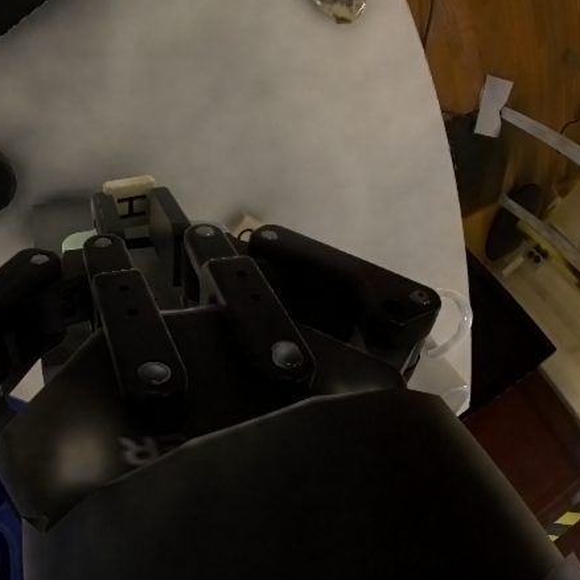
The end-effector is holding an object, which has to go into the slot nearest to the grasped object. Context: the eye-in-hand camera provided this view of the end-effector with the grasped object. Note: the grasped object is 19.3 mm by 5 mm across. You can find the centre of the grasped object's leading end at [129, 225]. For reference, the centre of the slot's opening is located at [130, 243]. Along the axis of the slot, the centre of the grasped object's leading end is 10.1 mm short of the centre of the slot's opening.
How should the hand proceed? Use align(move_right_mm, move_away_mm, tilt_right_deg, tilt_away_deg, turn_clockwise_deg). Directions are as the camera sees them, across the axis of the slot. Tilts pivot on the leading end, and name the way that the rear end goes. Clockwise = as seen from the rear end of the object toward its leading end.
align(0.7, 1.7, 1, -3, 9)

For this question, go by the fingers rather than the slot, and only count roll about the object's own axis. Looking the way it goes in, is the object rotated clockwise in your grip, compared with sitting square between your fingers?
No

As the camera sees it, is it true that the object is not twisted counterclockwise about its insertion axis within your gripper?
No

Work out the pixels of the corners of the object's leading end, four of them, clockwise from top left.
[103, 226], [149, 218], [154, 224], [107, 233]

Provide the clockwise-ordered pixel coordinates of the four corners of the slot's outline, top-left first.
[103, 241], [153, 236], [157, 246], [105, 251]

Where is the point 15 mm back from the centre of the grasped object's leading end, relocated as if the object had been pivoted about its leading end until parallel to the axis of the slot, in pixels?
[130, 192]

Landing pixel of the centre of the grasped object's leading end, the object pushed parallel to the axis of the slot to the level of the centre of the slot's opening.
[128, 246]
